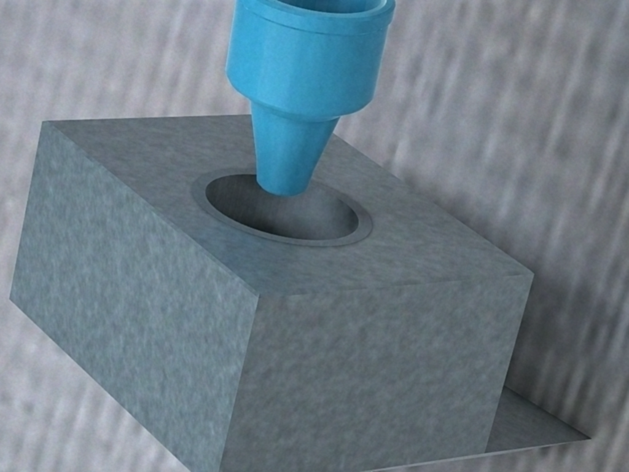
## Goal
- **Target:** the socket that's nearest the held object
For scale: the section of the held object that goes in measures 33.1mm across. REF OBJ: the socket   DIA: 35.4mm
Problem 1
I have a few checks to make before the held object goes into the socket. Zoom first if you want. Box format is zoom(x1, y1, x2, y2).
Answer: zoom(90, 0, 440, 350)
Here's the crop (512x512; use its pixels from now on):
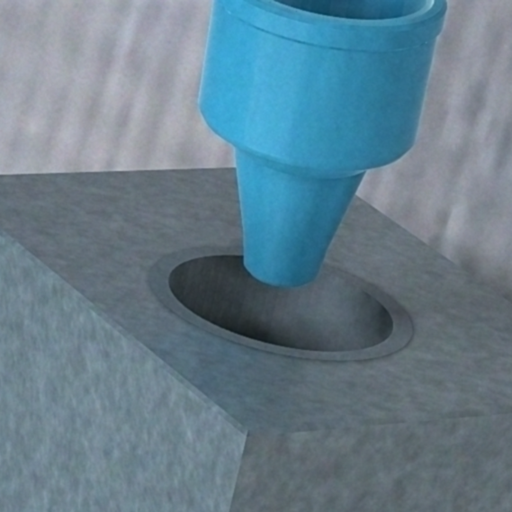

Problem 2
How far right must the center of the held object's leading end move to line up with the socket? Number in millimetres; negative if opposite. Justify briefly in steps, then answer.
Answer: Leading end at (280, 273), socket at (281, 302)
Gap along the axis ≈ 5.2 mm
Pushed straight in, it lands at (273, 304)
Its miss has a component of 7.6 px left
Scale that way ≈ 6.51 px/mm
Offset = 7.6 / 6.51 = 1.2 mm
Answer: 1.2

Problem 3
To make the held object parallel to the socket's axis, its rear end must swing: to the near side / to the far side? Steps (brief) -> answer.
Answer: If it were straight, the held object would be seen about 69° from end-on
It's seen about 65° from end-on
Its rear end leans 69 - 65 = 4° to the near side, so its leading end points to the far side
Answer: Far side

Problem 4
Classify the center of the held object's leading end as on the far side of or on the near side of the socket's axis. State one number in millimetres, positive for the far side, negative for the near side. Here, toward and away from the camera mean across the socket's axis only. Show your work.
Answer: Leading end at (280, 273), socket at (281, 302)
Gap along the axis ≈ 5.2 mm
Pushed straight in, it lands at (273, 304)
Its miss has a component of 3.8 px to the near side
Scale that way ≈ 2.37 px/mm
Offset = 3.8 / 2.37 = 1.6 mm
Answer: -1.6

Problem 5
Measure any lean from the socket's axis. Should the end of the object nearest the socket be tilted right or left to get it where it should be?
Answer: left

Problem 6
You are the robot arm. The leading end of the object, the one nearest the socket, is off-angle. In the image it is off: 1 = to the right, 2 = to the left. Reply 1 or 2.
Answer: 1

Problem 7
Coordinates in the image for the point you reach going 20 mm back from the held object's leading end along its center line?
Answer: (301, 154)

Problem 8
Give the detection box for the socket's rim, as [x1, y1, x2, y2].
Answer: [168, 255, 392, 351]

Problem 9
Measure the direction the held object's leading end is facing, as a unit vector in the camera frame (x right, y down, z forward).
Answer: [-0.16, 0.89, 0.43]

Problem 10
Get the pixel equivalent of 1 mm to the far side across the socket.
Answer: 2.4

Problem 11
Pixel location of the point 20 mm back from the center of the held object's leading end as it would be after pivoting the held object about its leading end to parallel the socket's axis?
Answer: (307, 152)
